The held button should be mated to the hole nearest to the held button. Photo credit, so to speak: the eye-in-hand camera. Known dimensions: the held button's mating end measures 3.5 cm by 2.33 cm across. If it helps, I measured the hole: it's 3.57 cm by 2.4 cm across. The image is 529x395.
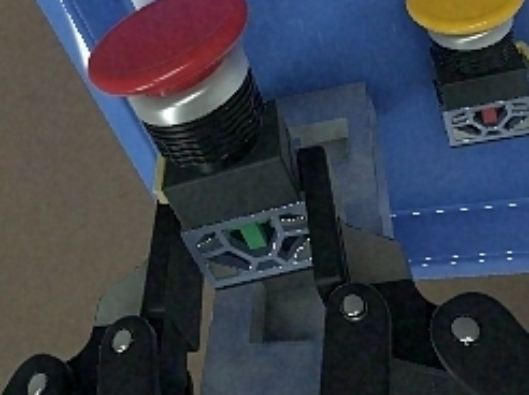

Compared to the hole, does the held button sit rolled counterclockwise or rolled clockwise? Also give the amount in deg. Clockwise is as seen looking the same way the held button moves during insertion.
counterclockwise, 8.2 degrees
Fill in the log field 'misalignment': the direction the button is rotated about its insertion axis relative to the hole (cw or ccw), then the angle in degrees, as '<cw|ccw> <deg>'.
ccw 8.2
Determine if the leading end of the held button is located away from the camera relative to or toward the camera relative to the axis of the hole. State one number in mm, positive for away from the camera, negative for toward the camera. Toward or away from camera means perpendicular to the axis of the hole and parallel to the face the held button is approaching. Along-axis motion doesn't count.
-3
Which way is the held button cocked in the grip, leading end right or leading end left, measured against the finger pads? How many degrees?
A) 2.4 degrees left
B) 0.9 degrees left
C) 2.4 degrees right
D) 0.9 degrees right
C
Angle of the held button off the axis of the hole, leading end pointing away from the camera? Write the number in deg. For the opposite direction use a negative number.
-2.8
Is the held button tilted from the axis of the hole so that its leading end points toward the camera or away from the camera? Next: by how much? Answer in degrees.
toward, 2.8 degrees
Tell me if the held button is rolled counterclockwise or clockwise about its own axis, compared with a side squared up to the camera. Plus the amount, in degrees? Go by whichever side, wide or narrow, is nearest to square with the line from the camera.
clockwise, 18.9 degrees
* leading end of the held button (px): x=273, y=245
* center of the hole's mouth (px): x=304, y=301
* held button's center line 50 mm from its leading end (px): x=207, y=114
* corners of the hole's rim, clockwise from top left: x=255, y=271, x=357, y=261, x=363, y=337, x=248, y=343
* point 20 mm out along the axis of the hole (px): x=284, y=264
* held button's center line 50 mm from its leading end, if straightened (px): x=206, y=122
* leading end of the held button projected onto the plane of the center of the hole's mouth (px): x=307, y=309
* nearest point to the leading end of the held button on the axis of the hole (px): x=270, y=238
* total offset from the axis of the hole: 3 mm
